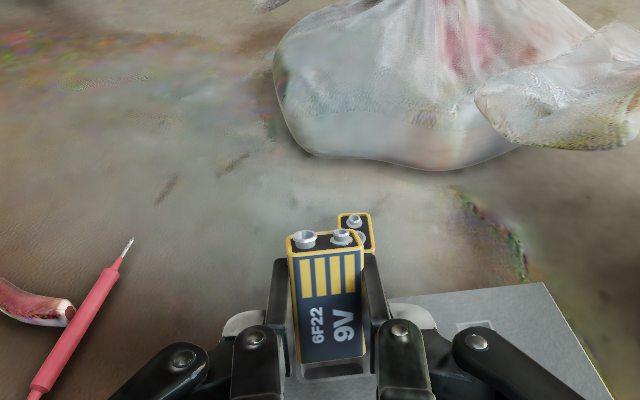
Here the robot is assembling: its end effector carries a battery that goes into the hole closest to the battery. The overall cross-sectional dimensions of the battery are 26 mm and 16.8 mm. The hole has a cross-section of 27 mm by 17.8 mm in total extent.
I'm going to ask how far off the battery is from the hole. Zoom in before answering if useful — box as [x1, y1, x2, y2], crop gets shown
[260, 190, 470, 400]
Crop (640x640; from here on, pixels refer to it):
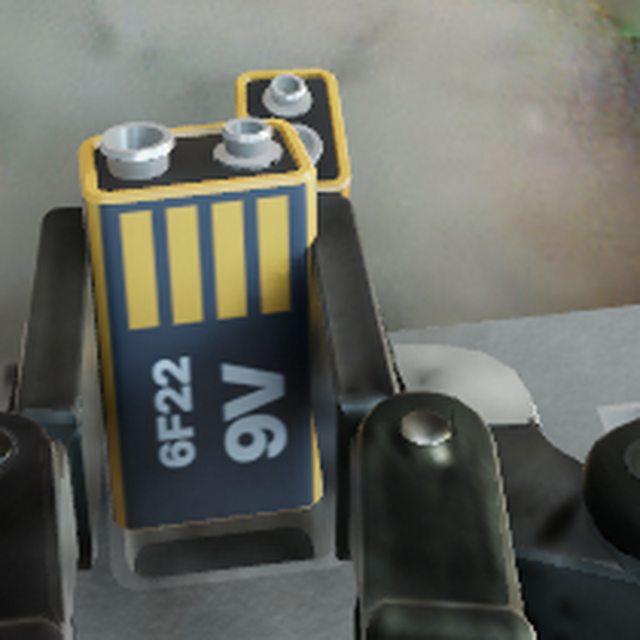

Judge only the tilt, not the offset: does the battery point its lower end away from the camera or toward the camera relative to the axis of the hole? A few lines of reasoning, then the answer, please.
Lower end at [211, 476]
30 mm back along its center line: [199, 269]
If it were straight, that would be at [205, 344]
The difference has a component of 86.5 px away from the camera
At about 7.4 px/mm, that's 86.5 / 7.4 = 11.7 mm
Its top leans asin(11.7 / 30) = 23° that way, so its lower end points toward the camera
Final answer: toward

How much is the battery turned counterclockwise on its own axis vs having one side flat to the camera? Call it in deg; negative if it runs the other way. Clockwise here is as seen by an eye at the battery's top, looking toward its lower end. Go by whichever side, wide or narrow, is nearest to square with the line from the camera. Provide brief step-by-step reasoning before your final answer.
Across its lower end, its midline runs from [109, 489] to [312, 463]
Square to the camera, that would run from [108, 482] to [314, 470]
So it's rolled about 6° counterclockwise
Final answer: 6

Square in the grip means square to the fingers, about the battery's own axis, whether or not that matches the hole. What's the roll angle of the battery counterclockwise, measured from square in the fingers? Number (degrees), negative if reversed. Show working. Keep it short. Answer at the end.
Across its lower end, its midline runs from [109, 489] to [312, 463]
Square in the fingers, that would run from [108, 481] to [314, 471]
So it's rolled about 7° counterclockwise
Final answer: 7

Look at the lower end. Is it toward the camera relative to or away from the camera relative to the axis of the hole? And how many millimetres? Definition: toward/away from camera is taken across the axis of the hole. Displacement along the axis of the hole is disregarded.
toward, 0.2 mm

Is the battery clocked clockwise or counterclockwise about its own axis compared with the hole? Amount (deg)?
counterclockwise, 2°
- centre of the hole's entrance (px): [226, 500]
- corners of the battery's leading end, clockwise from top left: [104, 446], [298, 421], [327, 509], [113, 537]
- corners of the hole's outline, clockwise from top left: [118, 449], [316, 427], [341, 556], [127, 581]
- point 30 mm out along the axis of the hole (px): [222, 376]
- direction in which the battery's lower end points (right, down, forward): [0.05, 0.94, 0.34]
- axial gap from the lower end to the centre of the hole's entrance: 7.0 mm
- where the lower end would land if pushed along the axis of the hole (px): [212, 502]
